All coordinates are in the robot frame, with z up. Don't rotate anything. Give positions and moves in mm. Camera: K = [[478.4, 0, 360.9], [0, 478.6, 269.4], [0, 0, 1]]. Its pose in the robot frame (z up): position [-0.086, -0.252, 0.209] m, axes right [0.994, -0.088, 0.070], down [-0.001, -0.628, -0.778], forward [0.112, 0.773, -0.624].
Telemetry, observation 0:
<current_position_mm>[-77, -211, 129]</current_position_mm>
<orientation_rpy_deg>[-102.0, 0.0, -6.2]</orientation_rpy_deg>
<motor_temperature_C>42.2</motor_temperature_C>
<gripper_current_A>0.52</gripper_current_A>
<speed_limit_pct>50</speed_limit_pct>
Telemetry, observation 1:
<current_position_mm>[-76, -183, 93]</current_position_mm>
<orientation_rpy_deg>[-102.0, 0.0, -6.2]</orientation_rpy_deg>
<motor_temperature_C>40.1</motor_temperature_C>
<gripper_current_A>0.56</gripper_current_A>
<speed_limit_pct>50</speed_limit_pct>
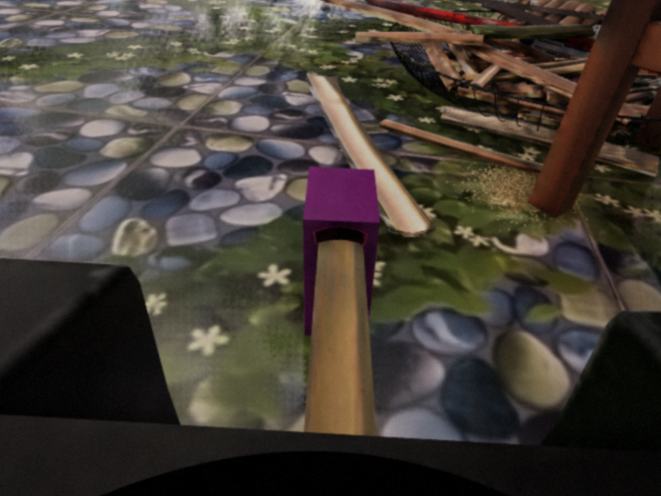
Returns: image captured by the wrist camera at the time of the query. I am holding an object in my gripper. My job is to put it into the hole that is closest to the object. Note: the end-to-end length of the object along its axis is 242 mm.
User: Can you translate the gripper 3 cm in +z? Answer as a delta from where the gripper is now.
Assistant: [0, 0, 30]
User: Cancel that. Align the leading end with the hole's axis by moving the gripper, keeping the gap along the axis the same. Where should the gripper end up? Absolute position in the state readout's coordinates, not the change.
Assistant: [-76, -183, 96]
